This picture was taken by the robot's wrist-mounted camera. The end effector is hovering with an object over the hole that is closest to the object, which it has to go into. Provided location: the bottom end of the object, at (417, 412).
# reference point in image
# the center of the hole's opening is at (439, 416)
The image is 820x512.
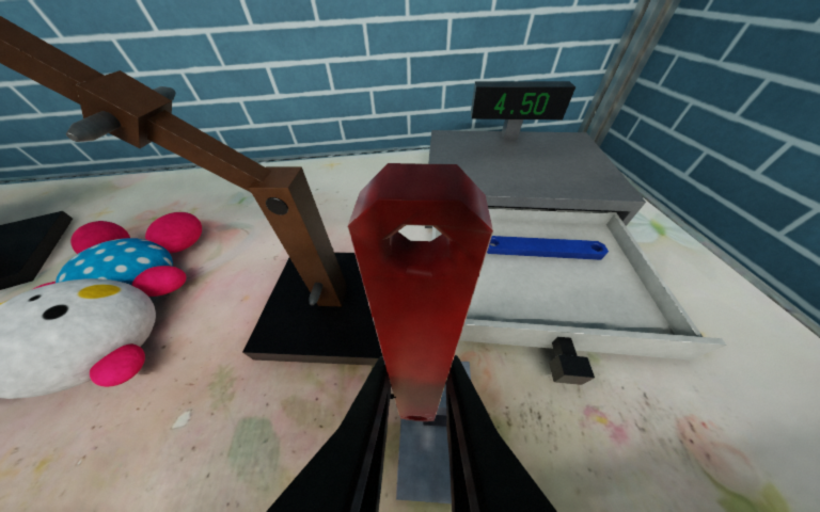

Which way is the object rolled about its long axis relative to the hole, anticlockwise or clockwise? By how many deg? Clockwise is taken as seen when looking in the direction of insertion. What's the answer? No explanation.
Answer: clockwise, 1°
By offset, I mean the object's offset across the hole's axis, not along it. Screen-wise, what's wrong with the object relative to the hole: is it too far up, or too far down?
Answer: It's too far up on the screen.
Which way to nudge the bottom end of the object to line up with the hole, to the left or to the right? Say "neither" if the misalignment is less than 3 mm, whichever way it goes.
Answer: right
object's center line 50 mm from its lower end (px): (417, 390)
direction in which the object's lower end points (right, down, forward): [0.02, 0.67, 0.75]
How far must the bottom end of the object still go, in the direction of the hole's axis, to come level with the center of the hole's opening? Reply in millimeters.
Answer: Unclear from nearly end-on: about 0 to 19 mm. A look from the side would help.
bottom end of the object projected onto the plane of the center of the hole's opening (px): (417, 414)
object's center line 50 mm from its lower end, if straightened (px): (416, 391)
